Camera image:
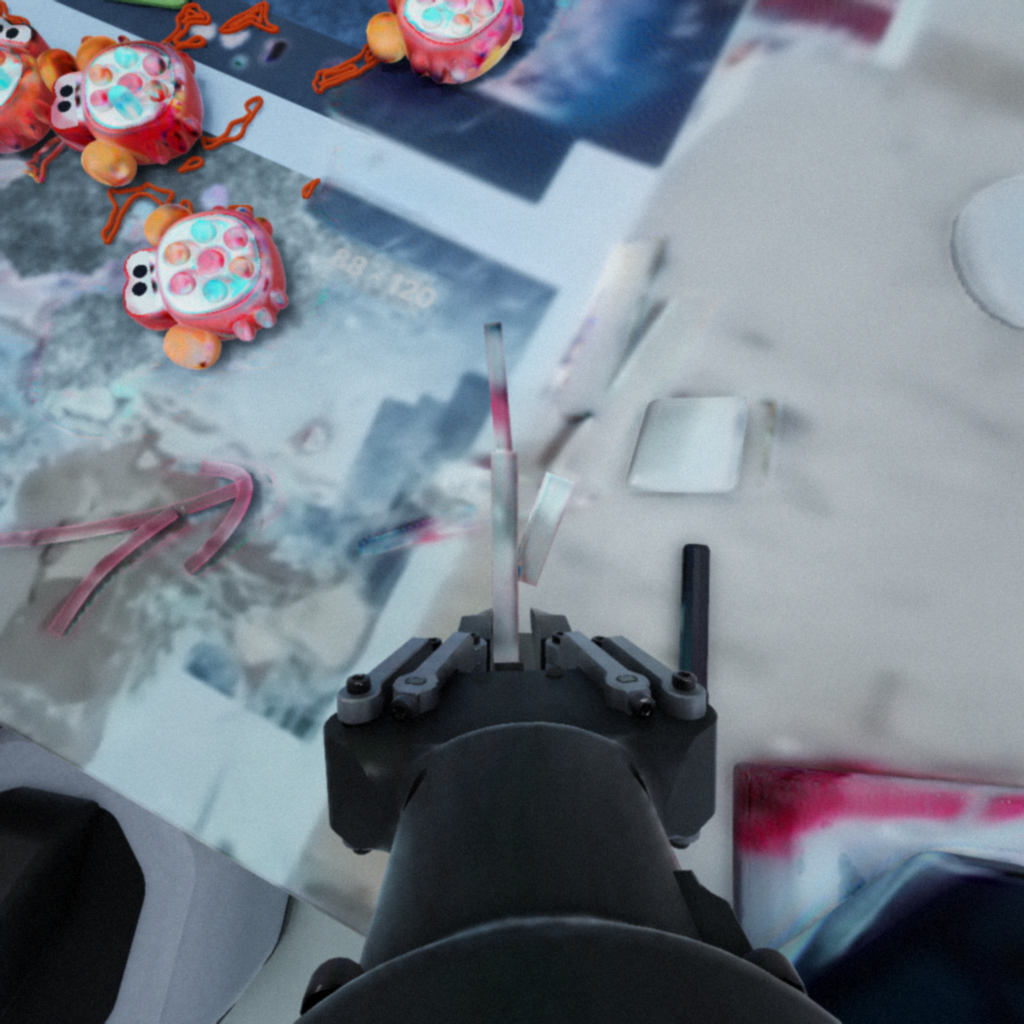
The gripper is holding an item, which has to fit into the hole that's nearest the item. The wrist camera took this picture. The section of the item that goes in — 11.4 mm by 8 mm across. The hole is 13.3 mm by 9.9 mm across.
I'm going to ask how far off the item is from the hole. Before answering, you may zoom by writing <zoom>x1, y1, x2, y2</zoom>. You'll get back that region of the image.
<zoom>440, 560, 580, 700</zoom>
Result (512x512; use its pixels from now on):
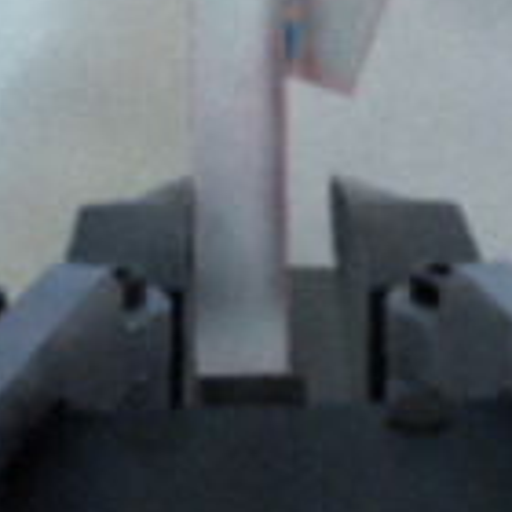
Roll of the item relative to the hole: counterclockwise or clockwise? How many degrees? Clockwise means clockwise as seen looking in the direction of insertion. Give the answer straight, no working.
counterclockwise, 1.2°
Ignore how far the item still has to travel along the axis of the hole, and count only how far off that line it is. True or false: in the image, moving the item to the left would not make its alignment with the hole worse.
False
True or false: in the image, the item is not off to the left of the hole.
False
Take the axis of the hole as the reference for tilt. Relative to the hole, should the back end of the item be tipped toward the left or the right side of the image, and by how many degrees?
Toward the right side, 4.1 degrees
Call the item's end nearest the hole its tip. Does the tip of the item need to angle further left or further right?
Further left
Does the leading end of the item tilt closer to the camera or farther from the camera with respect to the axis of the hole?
closer
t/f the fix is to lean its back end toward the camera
true
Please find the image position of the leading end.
(240, 360)
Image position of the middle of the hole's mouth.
(253, 398)
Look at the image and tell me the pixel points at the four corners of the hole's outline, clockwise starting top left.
(199, 375), (304, 377), (309, 421), (200, 420)
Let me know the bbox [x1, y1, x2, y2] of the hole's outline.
[199, 375, 309, 421]
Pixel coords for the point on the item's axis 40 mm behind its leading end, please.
(231, 47)
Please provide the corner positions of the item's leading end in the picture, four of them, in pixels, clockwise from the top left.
(194, 347), (282, 342), (287, 373), (196, 378)
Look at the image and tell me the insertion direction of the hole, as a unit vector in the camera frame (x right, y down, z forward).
[-0.05, 0.97, 0.24]
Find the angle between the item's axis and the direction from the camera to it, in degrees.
62.9°
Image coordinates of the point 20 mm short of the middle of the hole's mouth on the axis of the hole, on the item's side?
(261, 251)
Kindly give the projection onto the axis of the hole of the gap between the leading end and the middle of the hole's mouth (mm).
5.5 mm
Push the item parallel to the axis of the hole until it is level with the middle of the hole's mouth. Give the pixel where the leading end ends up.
(238, 399)
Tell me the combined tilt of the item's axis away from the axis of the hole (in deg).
5.6°
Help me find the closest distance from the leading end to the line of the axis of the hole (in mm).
1.9 mm
